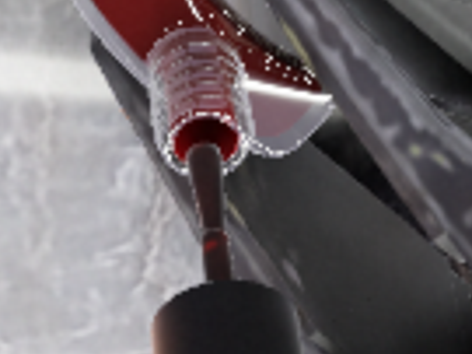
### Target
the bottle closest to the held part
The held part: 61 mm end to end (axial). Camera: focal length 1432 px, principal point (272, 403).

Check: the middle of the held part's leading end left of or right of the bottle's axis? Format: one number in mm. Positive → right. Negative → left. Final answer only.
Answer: 0

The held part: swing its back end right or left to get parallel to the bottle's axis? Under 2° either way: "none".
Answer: none

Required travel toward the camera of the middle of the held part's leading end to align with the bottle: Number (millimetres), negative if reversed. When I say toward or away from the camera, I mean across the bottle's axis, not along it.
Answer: -5

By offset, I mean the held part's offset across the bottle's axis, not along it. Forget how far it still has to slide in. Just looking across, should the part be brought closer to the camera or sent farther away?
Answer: farther away

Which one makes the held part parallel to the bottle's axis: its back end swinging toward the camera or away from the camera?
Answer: toward

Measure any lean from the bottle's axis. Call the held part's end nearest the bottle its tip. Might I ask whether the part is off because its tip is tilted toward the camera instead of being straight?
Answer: Yes
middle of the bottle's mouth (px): (205, 143)
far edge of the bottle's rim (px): (208, 166)
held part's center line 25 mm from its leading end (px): (222, 327)
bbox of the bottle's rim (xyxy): [174, 118, 236, 166]
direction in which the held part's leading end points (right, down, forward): [-0.11, -0.81, 0.57]
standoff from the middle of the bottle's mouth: 7 mm
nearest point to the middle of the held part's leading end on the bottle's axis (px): (210, 182)
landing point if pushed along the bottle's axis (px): (199, 111)
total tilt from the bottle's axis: 3°
